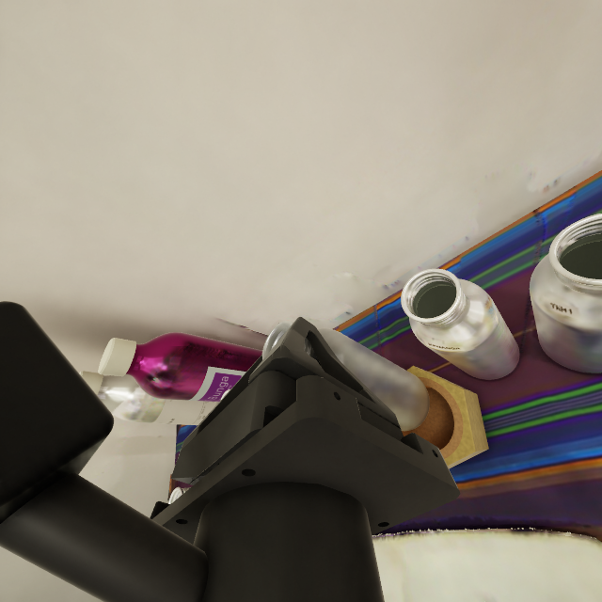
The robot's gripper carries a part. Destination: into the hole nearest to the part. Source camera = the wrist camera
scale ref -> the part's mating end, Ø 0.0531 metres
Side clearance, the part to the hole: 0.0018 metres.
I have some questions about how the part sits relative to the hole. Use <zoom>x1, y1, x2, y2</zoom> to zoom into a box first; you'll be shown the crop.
<zoom>340, 320, 520, 500</zoom>
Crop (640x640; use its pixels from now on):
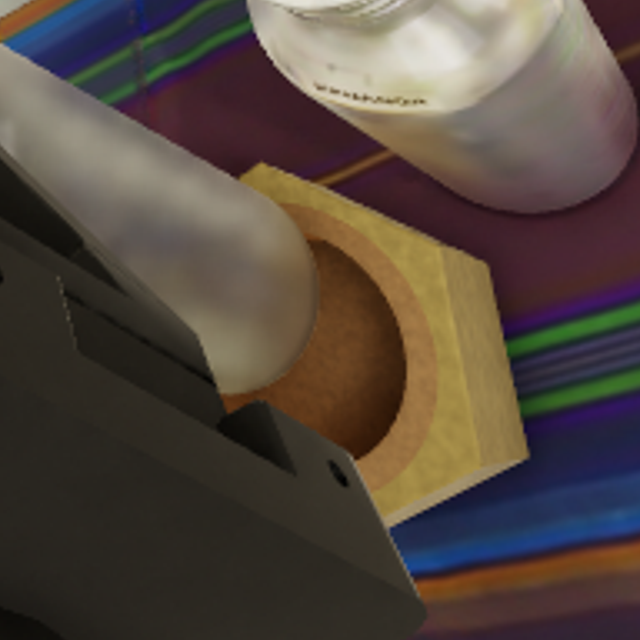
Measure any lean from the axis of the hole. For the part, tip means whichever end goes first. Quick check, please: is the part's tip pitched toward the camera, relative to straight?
Yes
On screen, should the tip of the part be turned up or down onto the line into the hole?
up
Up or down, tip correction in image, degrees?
Up 7.5°
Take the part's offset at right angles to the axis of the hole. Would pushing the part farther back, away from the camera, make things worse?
Yes
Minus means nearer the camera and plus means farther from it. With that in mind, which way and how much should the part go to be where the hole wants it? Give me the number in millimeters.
-12.4 mm
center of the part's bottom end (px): (222, 285)
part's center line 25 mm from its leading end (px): (170, 263)
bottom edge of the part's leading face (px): (216, 393)
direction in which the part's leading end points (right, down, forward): [0.74, 0.43, 0.52]
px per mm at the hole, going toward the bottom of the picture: 4.2
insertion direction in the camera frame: [0.70, 0.33, 0.64]
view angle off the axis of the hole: 21.4 degrees
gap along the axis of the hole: 6.5 mm
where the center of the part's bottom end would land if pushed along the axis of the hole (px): (232, 287)
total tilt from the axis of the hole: 9.1 degrees
